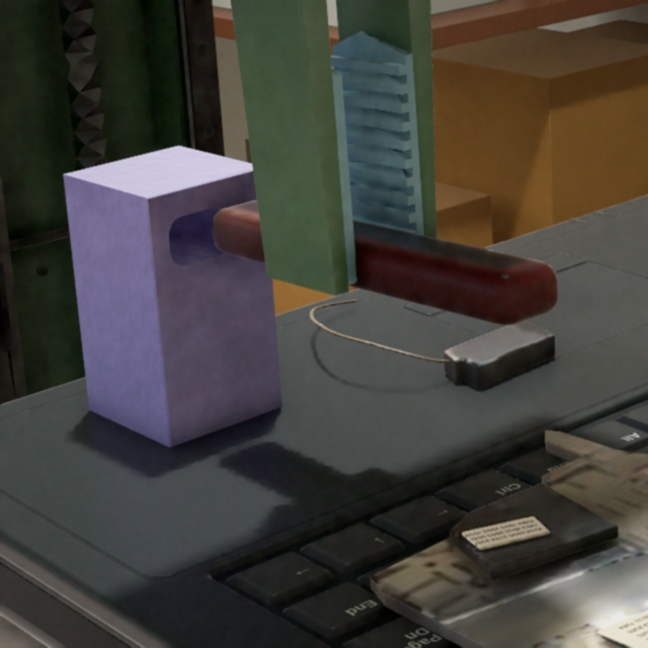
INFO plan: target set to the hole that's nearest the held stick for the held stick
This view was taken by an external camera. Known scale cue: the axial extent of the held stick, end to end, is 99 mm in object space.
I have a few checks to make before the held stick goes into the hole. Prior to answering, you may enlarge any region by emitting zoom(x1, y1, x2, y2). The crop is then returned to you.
zoom(110, 90, 430, 410)
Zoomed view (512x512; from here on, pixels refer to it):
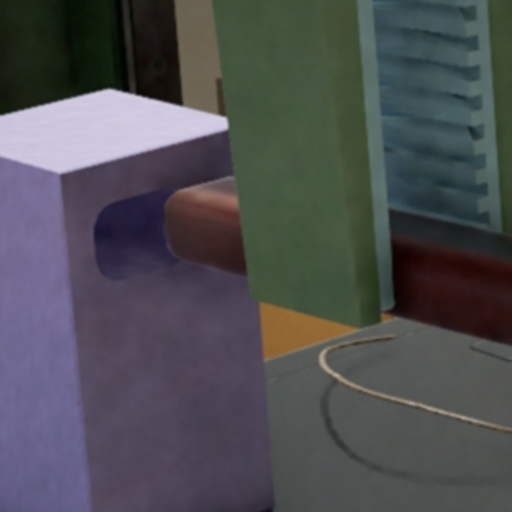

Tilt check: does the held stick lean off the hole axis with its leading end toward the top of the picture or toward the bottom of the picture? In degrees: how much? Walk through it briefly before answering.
Leading end at x=197, y=215
50 mm back along its center line: x=420, y=268
If it were straight, that would be at x=422, y=280
The difference has a component of 10.4 px toward the top of the picture
At about 7.47 px/mm, that's 10.4 / 7.47 = 1.4 mm
Its tail end leans asin(1.4 / 50) = 2° that way, so its leading end points toward the bottom of the picture
Final answer: 2° down

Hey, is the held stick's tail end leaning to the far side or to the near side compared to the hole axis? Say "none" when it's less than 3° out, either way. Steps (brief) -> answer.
If it were straight, the held stick would be seen about 39° from end-on
It's seen about 38° from end-on
Its tail end leans 39 - 38 = 1° to the near side, so its leading end points to the far side
Final answer: none

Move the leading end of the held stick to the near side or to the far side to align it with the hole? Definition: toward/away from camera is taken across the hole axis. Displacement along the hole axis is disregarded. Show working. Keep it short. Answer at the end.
Leading end at x=197, y=215, hole at x=142, y=234
Gap along the axis ≈ 3.7 mm
Pushed straight in, it lands at x=182, y=211
Its miss has a component of 31.6 px to the far side
Scale that way ≈ 5.39 px/mm
Offset = 31.6 / 5.39 = 5.9 mm
Final answer: Near side

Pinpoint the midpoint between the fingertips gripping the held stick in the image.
x=386, y=281

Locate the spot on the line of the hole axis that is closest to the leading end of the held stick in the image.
x=157, y=238
